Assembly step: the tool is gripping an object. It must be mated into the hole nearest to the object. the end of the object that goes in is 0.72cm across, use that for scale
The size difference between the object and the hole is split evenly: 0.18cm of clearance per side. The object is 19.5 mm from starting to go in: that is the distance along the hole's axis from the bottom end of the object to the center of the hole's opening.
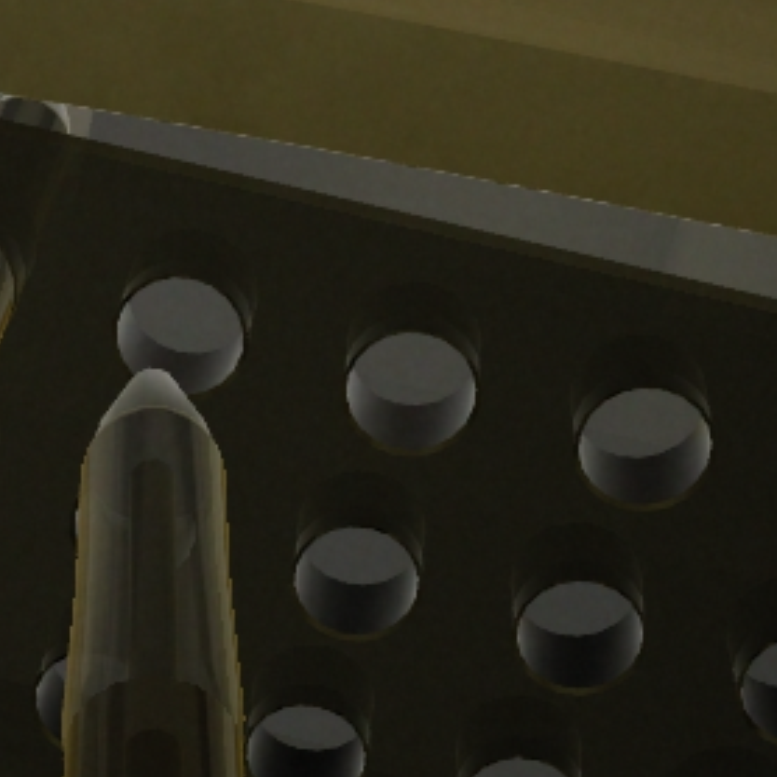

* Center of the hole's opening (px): (179, 338)
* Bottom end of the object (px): (152, 385)
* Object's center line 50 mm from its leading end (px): (152, 710)
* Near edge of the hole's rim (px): (195, 280)
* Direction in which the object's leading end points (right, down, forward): [0.05, -0.46, 0.89]
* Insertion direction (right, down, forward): [0.16, -0.45, 0.88]
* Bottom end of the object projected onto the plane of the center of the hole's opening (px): (177, 297)
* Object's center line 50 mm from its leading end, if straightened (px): (64, 700)

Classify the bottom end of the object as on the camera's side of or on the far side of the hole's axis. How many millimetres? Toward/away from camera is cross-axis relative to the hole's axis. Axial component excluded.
Camera's side, 3.6 mm

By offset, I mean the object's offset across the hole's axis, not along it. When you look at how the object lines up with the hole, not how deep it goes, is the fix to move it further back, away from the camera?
Yes

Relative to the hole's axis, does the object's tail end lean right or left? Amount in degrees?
Right, 6.2°

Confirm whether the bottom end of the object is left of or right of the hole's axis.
Left
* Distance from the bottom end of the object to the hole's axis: 3.7 mm
